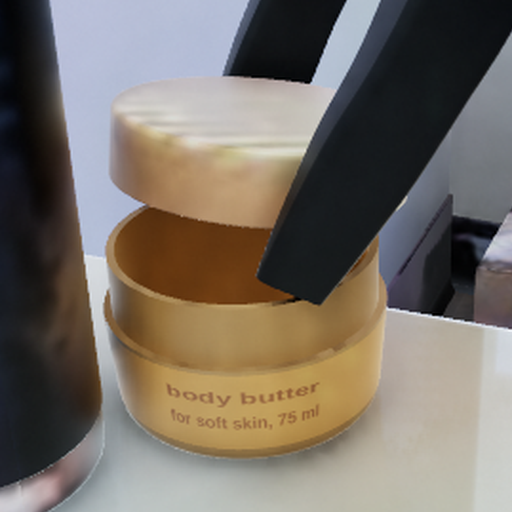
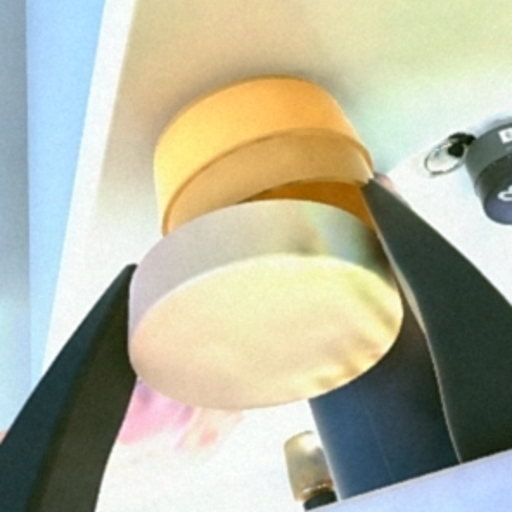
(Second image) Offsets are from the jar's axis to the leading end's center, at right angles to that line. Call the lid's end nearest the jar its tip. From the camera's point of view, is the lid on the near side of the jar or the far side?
The near side.

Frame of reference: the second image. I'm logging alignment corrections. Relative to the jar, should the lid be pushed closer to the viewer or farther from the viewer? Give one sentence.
It should be pushed farther from the viewer.

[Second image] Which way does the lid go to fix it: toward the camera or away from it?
Away from the camera, 5.0 mm.

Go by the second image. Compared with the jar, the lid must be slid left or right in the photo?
Right

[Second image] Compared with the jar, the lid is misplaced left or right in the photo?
Left

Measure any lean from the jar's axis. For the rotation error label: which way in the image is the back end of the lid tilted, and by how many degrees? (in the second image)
Left, 8°

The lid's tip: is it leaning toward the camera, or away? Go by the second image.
away
